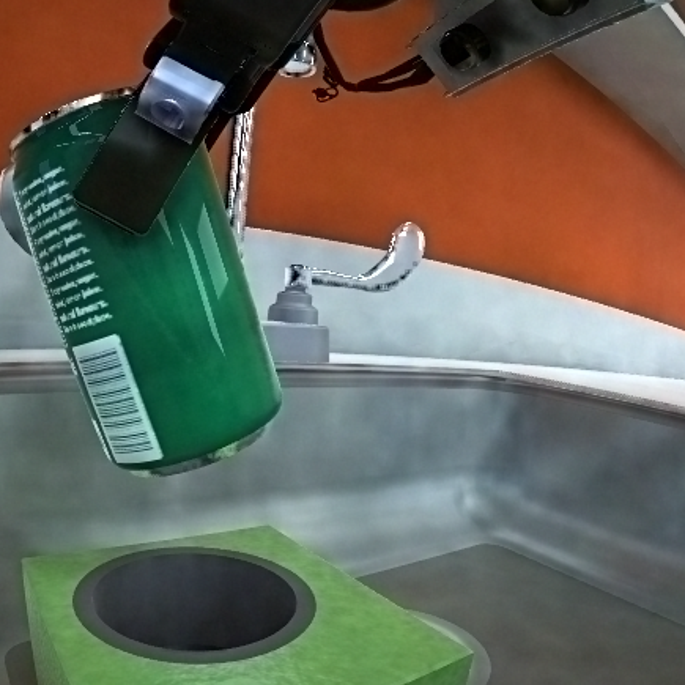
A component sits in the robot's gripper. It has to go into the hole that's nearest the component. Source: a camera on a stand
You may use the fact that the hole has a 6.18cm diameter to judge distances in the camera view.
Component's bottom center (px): (201, 442)
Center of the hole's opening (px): (194, 594)
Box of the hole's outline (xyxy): [91, 553, 296, 650]
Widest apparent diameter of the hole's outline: 205 px
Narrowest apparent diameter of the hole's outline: 97 px
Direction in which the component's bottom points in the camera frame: [0.28, 0.90, 0.34]
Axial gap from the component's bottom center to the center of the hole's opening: 43 mm
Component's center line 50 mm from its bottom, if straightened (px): (209, 280)
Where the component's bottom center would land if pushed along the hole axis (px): (197, 566)
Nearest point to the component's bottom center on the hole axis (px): (197, 458)
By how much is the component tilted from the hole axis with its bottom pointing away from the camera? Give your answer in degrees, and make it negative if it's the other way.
5
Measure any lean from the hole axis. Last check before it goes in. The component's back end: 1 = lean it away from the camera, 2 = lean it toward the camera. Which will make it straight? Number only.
1
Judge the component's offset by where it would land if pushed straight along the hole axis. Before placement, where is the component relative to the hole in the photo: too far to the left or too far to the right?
It's too far to the right.
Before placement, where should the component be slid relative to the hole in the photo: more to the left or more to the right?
It should be slid more to the left.
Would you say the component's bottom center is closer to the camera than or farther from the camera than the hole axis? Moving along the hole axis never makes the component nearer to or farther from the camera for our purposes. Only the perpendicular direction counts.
Farther
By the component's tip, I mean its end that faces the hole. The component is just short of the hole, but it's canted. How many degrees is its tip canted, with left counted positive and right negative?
-21°
